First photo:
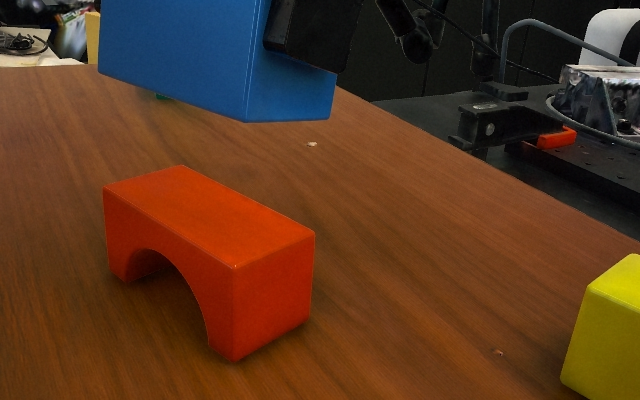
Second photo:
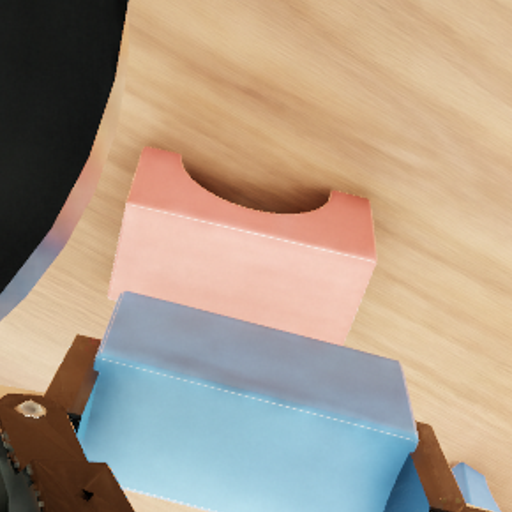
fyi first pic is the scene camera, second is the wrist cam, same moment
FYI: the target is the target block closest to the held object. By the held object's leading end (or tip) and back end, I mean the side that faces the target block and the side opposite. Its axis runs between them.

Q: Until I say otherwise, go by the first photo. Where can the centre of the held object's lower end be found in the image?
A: (207, 96)
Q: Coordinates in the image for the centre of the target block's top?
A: (204, 207)
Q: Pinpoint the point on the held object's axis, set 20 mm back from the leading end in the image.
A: (215, 14)
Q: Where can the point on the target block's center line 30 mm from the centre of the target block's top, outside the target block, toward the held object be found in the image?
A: (204, 103)
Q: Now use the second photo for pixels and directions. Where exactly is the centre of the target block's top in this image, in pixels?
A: (238, 281)
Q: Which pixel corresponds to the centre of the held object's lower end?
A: (245, 379)
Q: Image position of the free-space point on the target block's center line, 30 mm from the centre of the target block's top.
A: (231, 360)
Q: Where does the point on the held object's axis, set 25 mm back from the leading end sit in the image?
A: (239, 448)
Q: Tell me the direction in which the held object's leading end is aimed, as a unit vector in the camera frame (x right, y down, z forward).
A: [0.11, -0.42, 0.90]
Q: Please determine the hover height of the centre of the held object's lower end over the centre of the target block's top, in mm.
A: 33.1 mm
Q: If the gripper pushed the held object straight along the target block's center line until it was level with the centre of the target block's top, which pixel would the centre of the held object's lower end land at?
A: (251, 290)
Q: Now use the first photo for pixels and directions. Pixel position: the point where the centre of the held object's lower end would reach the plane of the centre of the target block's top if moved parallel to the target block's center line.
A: (207, 213)
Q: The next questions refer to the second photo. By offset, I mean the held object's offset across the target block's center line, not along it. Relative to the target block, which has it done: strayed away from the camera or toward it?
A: away
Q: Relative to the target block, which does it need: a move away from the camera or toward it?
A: toward
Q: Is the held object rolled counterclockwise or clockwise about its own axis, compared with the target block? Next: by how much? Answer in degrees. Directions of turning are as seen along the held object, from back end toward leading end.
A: clockwise, 1°
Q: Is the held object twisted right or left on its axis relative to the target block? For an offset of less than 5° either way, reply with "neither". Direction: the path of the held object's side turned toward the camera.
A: neither
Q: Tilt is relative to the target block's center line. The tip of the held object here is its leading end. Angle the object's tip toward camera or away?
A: toward
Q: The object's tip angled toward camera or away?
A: away
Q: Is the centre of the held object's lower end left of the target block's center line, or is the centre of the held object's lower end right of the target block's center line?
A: right
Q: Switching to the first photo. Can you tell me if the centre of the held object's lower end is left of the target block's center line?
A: no
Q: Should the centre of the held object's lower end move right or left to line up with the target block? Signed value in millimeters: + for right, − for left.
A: -0.8
